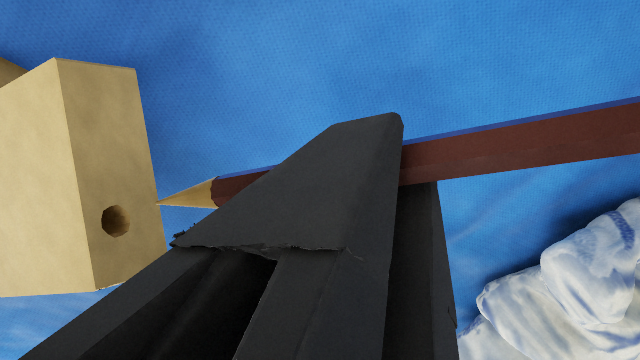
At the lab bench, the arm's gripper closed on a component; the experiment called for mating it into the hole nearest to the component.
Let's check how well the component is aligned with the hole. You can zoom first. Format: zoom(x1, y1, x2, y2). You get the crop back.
zoom(40, 150, 240, 350)
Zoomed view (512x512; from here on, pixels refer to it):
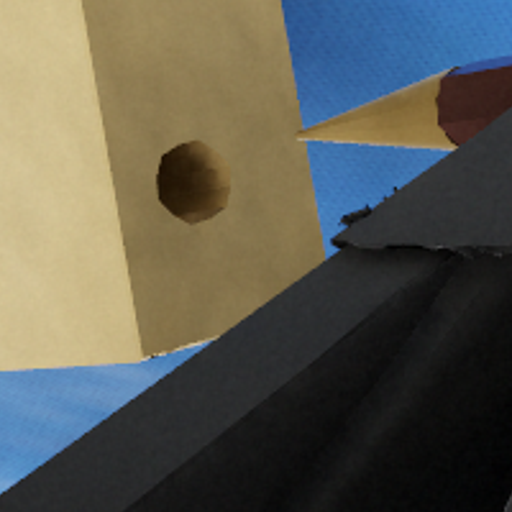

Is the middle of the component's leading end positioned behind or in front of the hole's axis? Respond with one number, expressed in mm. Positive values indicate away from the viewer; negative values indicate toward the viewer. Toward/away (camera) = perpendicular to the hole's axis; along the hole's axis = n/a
-1

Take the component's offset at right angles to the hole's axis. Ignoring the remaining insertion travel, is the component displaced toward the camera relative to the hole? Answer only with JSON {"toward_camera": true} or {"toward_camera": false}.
{"toward_camera": true}

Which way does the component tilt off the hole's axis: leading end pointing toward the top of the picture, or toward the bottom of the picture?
up

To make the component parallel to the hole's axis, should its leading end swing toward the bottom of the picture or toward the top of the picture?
down

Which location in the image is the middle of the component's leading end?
(297,135)

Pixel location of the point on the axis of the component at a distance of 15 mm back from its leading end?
(421,115)

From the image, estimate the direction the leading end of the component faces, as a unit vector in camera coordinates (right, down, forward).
[-0.84, 0.13, 0.52]

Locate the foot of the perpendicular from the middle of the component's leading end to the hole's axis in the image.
(316,158)

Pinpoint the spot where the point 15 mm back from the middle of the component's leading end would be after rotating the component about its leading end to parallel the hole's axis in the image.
(417,110)

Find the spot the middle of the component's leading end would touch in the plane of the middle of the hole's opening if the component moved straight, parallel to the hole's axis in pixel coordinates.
(176,161)
